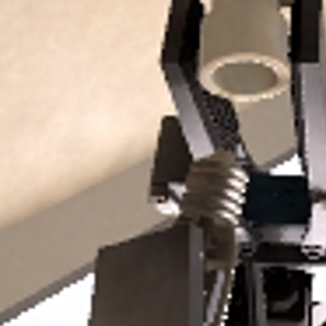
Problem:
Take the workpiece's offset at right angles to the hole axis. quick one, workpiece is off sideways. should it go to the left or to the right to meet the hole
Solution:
to the right

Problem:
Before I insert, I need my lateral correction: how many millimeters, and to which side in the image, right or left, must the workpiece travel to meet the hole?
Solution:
4 mm, right

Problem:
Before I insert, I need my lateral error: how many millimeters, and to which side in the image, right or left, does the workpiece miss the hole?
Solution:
4 mm, left

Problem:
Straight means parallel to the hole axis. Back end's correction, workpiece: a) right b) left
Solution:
a

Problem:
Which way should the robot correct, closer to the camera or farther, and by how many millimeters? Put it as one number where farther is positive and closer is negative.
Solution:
-10 mm
